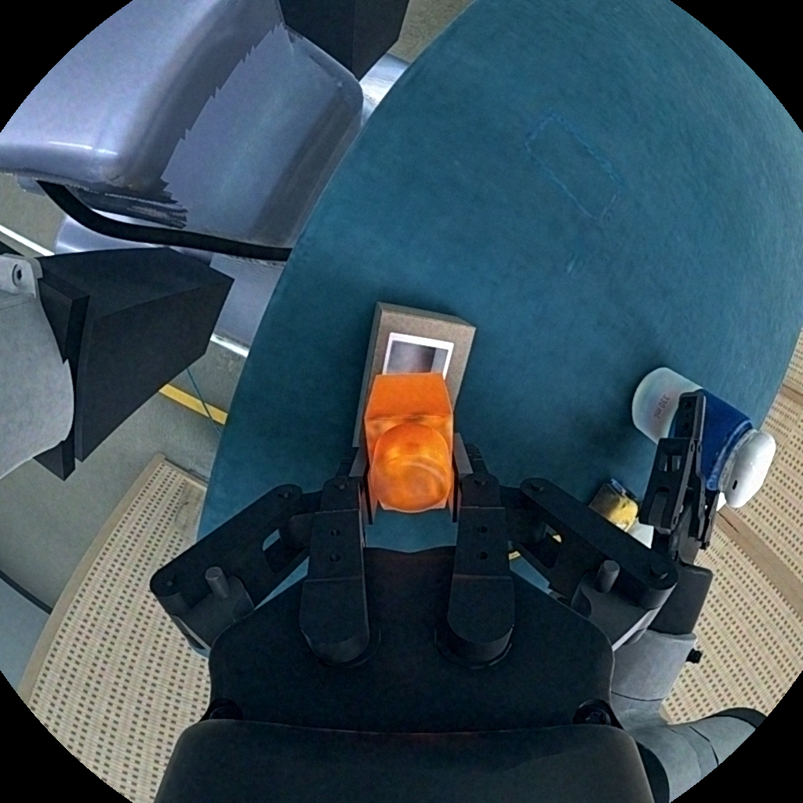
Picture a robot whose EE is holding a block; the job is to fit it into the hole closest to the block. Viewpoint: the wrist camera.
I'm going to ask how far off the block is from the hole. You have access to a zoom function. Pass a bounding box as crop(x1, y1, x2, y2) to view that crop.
crop(270, 260, 590, 580)
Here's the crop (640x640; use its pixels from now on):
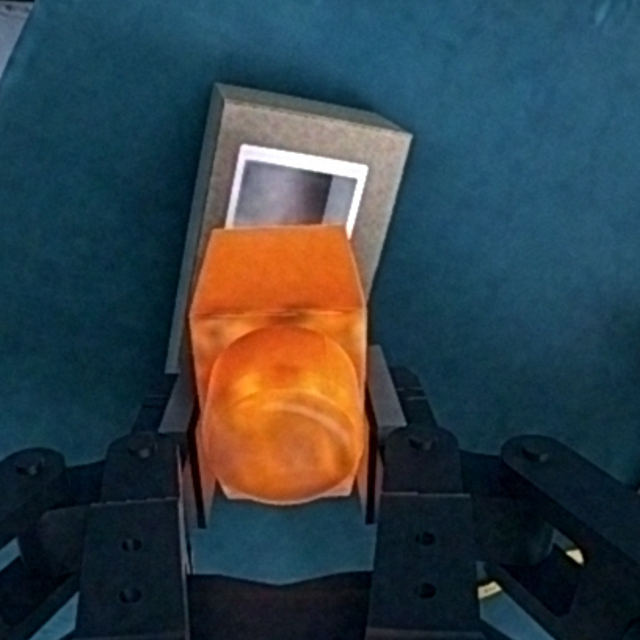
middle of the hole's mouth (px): (278, 278)
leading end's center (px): (284, 346)
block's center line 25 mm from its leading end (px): (284, 407)
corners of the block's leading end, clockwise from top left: (212, 228), (345, 223), (344, 444), (232, 447)
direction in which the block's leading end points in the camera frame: [0.03, -0.42, 0.91]
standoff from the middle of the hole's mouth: 26.6 mm
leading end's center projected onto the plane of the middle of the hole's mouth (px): (267, 298)
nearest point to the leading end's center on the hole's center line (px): (296, 324)

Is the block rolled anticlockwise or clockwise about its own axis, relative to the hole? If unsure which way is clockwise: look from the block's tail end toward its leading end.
anticlockwise

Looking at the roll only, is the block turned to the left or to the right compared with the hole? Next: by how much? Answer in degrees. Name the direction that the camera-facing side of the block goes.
left, 14°

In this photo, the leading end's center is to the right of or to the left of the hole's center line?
left

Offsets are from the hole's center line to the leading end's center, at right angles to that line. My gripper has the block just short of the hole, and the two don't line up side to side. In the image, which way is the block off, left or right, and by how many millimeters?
Left, 4.6 mm

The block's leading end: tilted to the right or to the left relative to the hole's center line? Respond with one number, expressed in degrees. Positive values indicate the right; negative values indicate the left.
+9

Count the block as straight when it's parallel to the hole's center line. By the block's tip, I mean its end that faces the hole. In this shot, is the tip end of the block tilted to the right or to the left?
It's tilted to the right.

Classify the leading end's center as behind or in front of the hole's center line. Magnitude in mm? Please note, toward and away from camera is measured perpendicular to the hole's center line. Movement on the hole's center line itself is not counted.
behind, 4.6 mm

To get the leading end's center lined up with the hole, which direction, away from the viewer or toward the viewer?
toward
